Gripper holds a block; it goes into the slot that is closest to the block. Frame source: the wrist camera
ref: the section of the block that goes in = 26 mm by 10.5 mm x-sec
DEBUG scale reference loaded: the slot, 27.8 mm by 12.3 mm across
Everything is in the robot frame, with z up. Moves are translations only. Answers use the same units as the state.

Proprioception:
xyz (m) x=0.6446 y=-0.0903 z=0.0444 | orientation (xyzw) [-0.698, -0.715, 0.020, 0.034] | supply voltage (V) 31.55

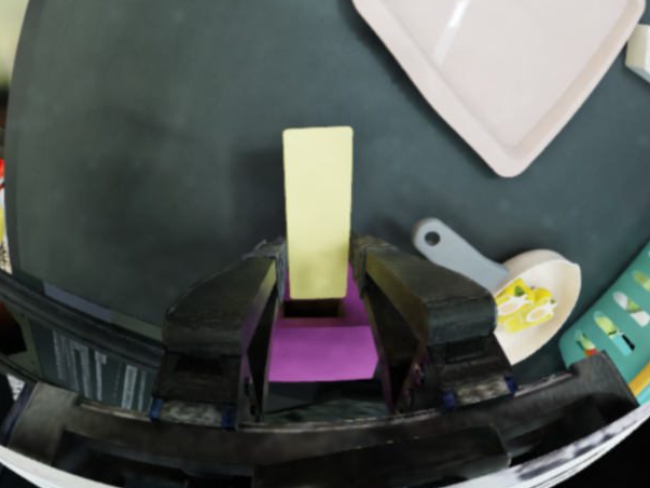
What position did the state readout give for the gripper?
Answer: x=0.6446 y=-0.0903 z=0.0444
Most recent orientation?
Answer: [-0.698, -0.715, 0.020, 0.034]
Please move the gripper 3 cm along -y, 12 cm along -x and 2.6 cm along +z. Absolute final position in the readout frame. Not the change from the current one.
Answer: x=0.5246 y=-0.1203 z=0.0704
